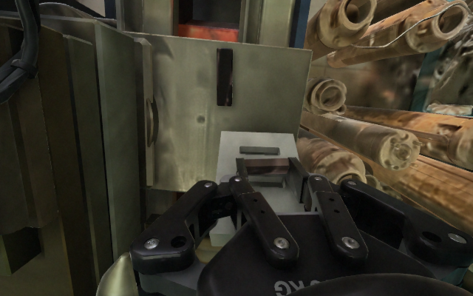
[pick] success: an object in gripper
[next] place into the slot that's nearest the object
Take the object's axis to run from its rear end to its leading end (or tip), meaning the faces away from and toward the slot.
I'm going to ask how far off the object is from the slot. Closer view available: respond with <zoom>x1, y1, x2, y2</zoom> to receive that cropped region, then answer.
<zoom>200, 120, 300, 220</zoom>
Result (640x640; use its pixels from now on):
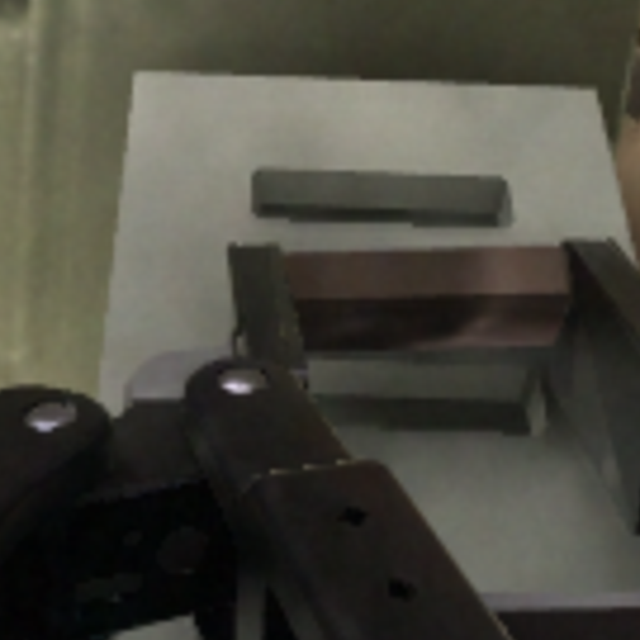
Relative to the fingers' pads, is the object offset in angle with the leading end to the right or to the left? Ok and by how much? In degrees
right, 2 degrees
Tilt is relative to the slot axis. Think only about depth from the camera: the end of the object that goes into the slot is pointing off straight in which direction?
Away from the camera
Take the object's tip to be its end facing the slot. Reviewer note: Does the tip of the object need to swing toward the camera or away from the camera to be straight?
The tip needs to swing 10° toward the camera.
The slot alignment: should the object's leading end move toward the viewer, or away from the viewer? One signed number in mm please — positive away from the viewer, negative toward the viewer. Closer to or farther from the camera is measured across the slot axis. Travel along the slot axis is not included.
-8.2
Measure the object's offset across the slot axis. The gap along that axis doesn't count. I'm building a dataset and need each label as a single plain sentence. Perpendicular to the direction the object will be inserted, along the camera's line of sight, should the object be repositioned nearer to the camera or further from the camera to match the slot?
It should be repositioned nearer to the camera.
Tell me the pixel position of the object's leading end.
(413, 323)
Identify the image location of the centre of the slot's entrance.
(395, 395)
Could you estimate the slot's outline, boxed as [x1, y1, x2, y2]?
[245, 356, 548, 435]
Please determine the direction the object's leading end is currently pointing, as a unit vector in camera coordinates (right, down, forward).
[-0.01, 0.54, 0.84]
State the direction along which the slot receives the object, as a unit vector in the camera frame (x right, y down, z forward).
[-0.02, 0.68, 0.73]
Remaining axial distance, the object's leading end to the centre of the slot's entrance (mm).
5.9 mm
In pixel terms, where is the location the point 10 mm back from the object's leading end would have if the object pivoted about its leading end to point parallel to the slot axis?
(423, 277)
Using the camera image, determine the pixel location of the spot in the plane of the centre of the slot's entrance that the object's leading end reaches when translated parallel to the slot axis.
(408, 348)
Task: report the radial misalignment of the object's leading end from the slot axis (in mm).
8.2 mm
